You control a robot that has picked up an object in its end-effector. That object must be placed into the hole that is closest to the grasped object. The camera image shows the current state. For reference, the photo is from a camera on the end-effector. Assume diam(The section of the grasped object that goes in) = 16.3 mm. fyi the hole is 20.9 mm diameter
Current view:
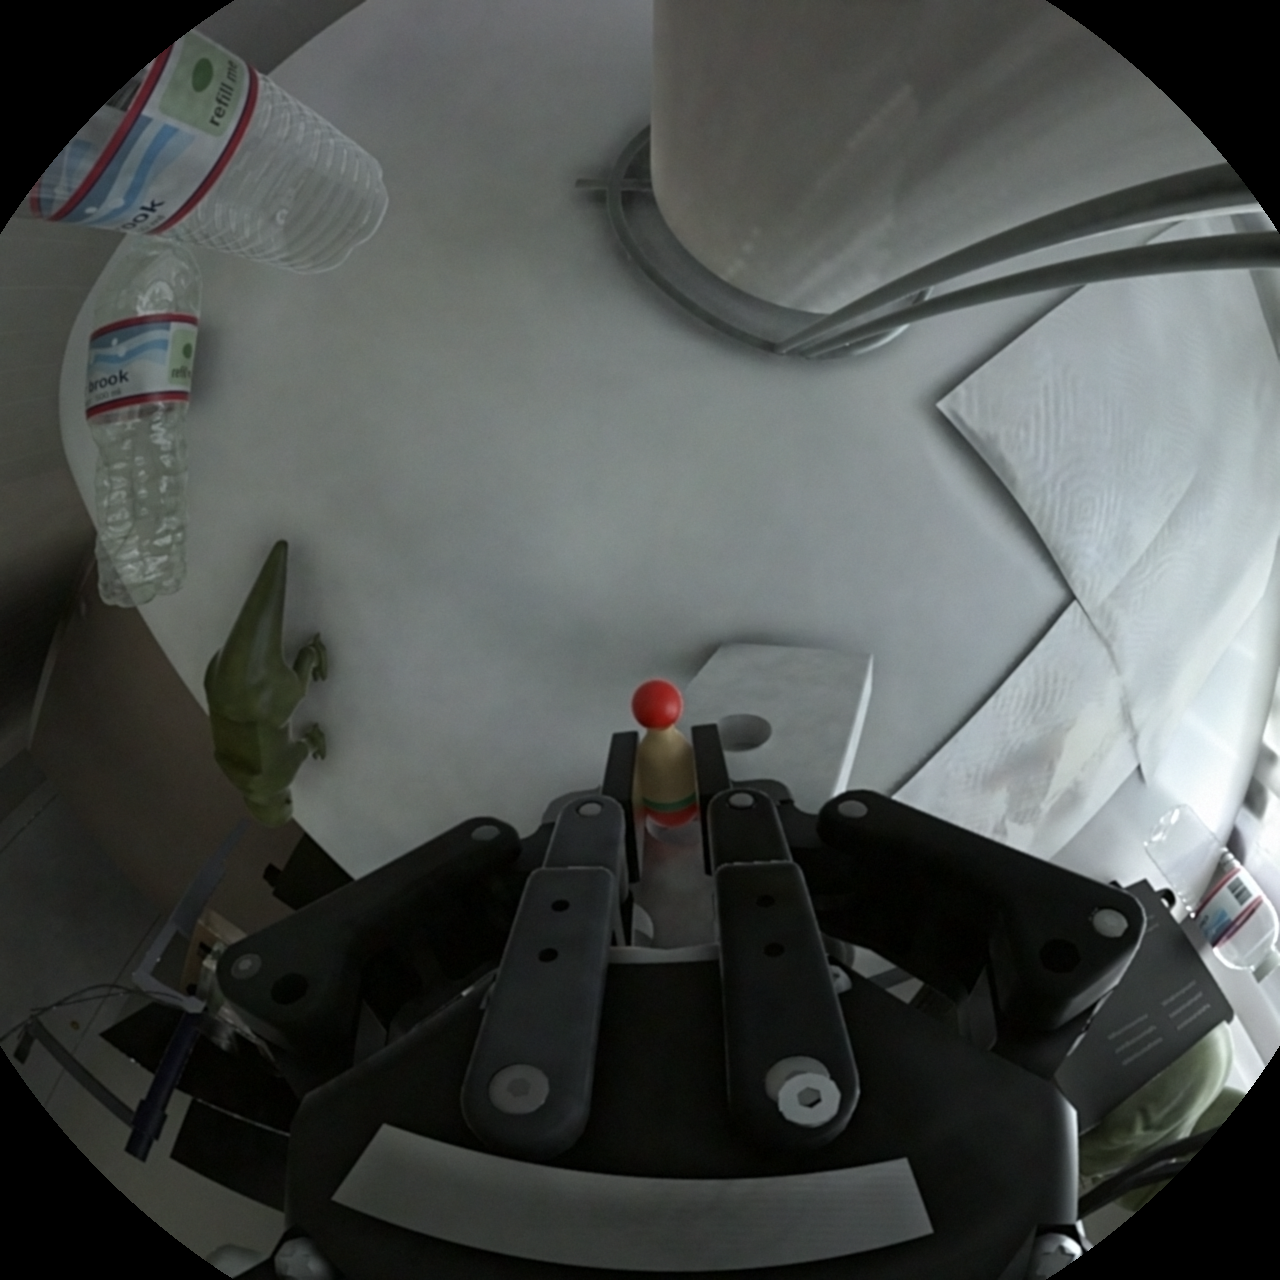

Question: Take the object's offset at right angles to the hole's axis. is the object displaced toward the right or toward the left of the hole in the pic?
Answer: toward the left

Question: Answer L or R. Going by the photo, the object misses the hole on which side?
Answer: L

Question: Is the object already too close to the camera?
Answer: No
